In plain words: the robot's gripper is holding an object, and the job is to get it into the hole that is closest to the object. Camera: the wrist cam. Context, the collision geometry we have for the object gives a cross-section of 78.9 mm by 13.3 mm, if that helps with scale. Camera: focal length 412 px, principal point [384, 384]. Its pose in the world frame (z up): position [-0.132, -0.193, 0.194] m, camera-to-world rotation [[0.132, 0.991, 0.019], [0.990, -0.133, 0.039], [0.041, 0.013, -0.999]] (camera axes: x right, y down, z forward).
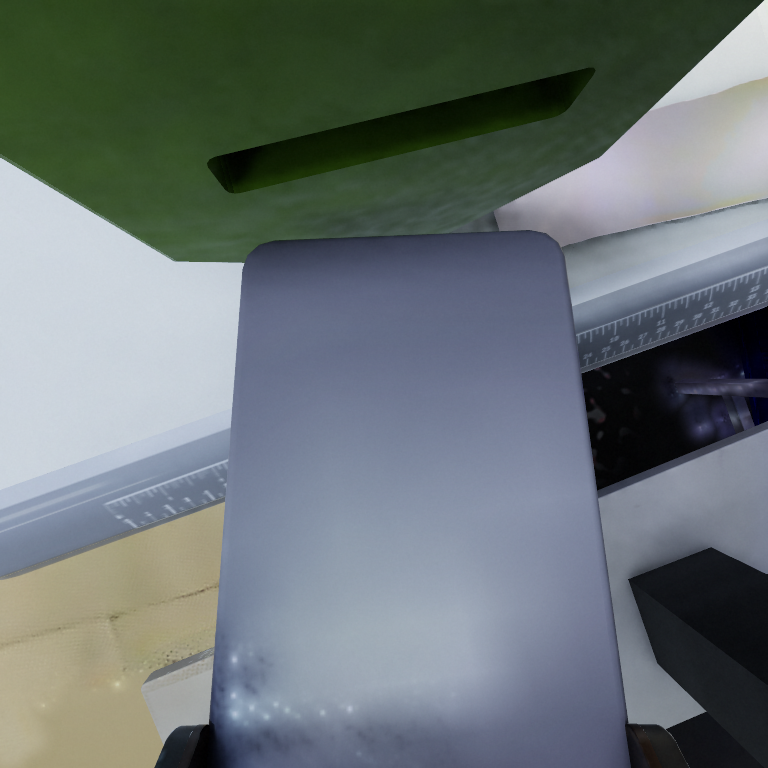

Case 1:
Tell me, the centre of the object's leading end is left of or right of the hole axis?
Left
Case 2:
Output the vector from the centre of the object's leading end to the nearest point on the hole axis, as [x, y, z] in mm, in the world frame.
[-0.4, 3.4, 17.7]
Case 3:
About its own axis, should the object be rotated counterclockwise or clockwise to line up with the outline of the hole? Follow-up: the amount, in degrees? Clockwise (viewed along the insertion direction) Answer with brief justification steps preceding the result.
Across its leading end, its midline runs from [264, 251] to [540, 240]
Matched to the hole, that would run from [262, 247] to [538, 244]
So it's rolled about 3° counterclockwise
So: Clockwise, 3 degrees
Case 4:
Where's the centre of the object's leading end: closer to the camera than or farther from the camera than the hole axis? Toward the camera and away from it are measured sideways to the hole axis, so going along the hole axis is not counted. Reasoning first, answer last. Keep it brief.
Leading end at [400, 246], hole at [401, 135]
Gap along the axis ≈ 17.9 mm
Pushed straight in, it lands at [383, 178]
Its miss has a component of 35.0 px farther from the camera
Scale that way ≈ 2.09 px/mm
Offset = 35.0 / 2.09 = 16.7 mm
So: Farther
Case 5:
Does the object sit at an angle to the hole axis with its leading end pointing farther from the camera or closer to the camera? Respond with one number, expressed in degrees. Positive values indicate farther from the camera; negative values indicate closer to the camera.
17
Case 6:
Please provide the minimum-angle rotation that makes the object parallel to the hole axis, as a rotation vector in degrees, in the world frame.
[-2, 15, 14]
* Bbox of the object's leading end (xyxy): [255, 225, 548, 264]
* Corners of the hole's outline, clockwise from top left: [202, 159], [601, 64], [564, 114], [229, 195]
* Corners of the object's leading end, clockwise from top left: [255, 237], [548, 225], [532, 254], [271, 264]
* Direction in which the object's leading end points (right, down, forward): [-0.02, -0.97, 0.24]
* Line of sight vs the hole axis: 62 degrees
